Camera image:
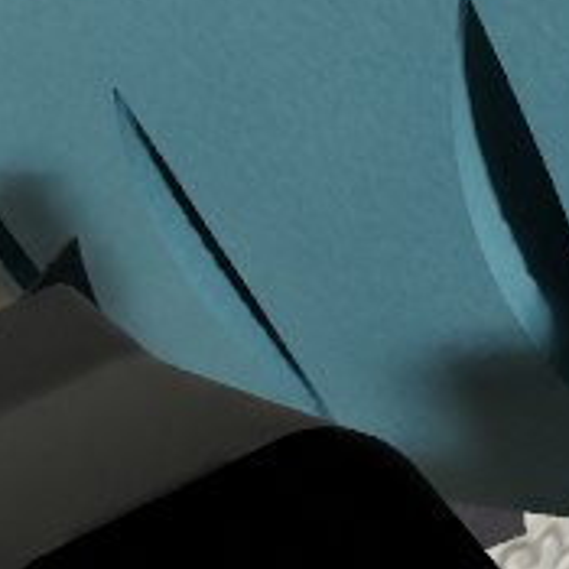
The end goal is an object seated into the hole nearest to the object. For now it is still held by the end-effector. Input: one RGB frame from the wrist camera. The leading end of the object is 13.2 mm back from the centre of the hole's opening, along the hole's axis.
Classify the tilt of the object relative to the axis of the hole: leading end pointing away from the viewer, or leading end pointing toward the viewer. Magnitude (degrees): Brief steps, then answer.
Leading end at [176, 405]
10 mm back along its center line: [133, 471]
If it were straight, that would be at [124, 470]
The difference has a component of 3.5 px toward the viewer
At about 2.7 px/mm, that's 3.5 / 2.7 = 1.3 mm
Its tail end leans asin(1.3 / 10) = 7° that way, so its leading end points away from the viewer
Final answer: Away, 7°

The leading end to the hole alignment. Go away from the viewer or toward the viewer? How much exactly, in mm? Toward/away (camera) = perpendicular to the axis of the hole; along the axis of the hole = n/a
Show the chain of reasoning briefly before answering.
Leading end at [176, 405], hole at [213, 278]
Gap along the axis ≈ 13.2 mm
Pushed straight in, it lands at [237, 326]
Its miss has a component of 22.9 px away from the viewer
Scale that way ≈ 4.1 px/mm
Offset = 22.9 / 4.1 = 5.6 mm
Final answer: Toward, 5.6 mm

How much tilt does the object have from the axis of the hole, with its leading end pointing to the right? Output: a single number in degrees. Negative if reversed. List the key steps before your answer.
Leading end at [176, 405]
10 mm back along its center line: [133, 471]
If it were straight, that would be at [124, 470]
The difference has a component of 7.4 px to the right
At about 9.03 px/mm, that's 7.4 / 9.03 = 0.8 mm
Its tail end leans asin(0.8 / 10) = 5° that way, so its leading end points to the left
Final answer: -5

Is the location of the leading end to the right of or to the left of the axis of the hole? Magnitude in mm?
Right, 5.9 mm

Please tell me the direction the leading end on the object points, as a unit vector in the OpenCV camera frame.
[0.48, -0.58, 0.66]

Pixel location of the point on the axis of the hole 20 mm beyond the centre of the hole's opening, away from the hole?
[110, 402]

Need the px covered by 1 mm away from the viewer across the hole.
4.3

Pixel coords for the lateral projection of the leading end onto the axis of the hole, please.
[147, 358]

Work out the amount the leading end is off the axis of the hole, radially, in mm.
8.1 mm
